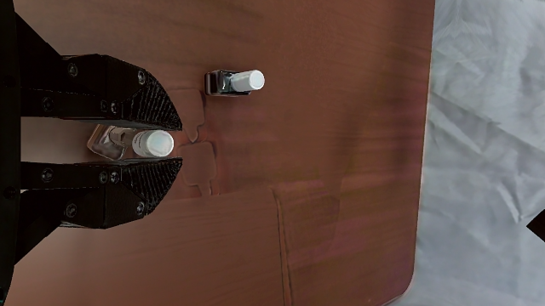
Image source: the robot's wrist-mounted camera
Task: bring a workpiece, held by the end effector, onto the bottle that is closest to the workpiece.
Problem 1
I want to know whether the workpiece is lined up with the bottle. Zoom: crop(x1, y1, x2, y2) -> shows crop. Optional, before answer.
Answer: crop(80, 90, 180, 190)
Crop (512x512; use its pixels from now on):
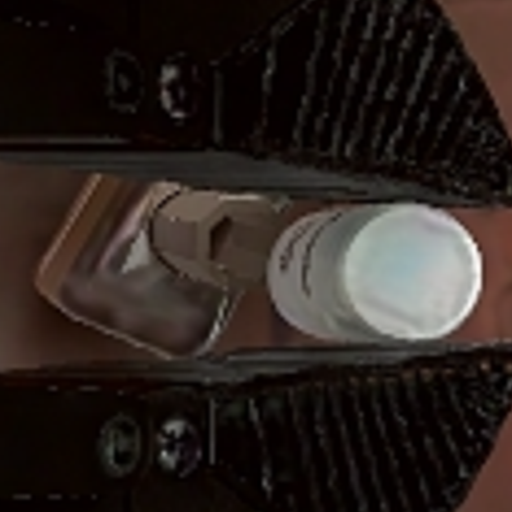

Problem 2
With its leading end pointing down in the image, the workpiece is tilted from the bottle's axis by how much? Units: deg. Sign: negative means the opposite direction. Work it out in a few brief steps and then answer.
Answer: Leading end at [337, 275]
30 mm back along its center line: [413, 273]
If it were straight, that would be at [415, 296]
The difference has a component of 22.8 px up in the image
At about 9.04 px/mm, that's 22.8 / 9.04 = 2.5 mm
Its back end leans asin(2.5 / 30) = 5° that way, so its leading end points down in the image
Answer: 5

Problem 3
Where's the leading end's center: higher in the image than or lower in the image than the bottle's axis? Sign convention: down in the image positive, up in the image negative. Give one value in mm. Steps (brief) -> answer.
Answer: Leading end at [337, 275], bottle at [245, 244]
Gap along the axis ≈ 12.8 mm
Pushed straight on, it lands at [309, 267]
Its miss has a component of 26.4 px down in the image
Scale that way ≈ 7.69 px/mm
Offset = 26.4 / 7.69 = 3.4 mm
Answer: 3.4

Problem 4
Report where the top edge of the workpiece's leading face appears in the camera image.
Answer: [332, 210]

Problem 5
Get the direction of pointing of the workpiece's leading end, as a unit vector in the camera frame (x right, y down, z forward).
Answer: [-0.60, -0.02, 0.80]

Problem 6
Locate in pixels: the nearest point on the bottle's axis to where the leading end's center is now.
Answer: [271, 250]

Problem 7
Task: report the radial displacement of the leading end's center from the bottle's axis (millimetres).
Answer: 8.3 mm
